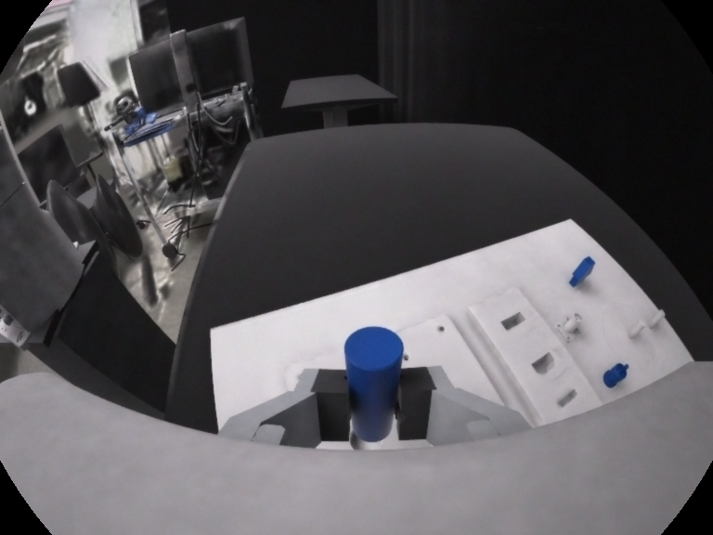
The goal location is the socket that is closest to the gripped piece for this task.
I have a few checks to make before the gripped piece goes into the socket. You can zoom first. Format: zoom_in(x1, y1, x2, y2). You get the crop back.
zoom_in(280, 340, 450, 510)
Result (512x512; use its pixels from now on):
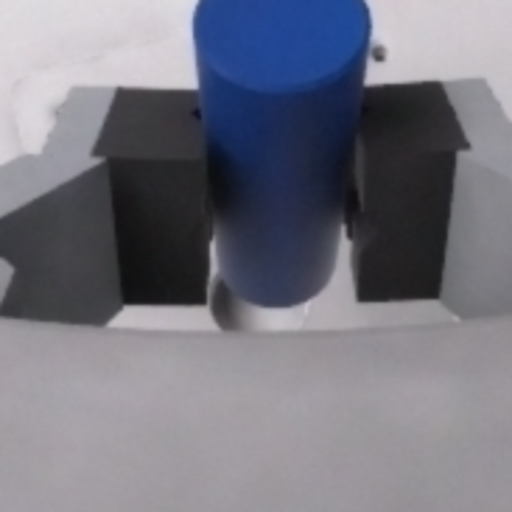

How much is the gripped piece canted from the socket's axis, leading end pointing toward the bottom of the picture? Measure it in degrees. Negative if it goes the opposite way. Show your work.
Leading end at (276, 256)
30 mm back along its center line: (279, 137)
If it were straight, that would be at (281, 196)
The difference has a component of 62.0 px toward the top of the picture
At about 9.17 px/mm, that's 62.0 / 9.17 = 6.8 mm
Its top leans asin(6.8 / 30) = 13° that way, so its leading end points toward the bottom of the picture
So: 13

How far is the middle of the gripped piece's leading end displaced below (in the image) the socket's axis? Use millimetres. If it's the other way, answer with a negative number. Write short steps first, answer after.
Leading end at (276, 256), socket at (259, 297)
Gap along the axis ≈ 35.5 mm
Pushed straight in, it lands at (273, 297)
Its miss has a component of 0.3 px toward the bottom of the picture
Scale that way ≈ 5.54 px/mm
Offset = 0.3 / 5.54 = 0.1 mm
So: 0.1
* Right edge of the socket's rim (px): (309, 296)
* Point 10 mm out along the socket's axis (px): (258, 288)
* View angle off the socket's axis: 9°
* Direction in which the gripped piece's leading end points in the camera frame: [0.03, 0.84, 0.54]
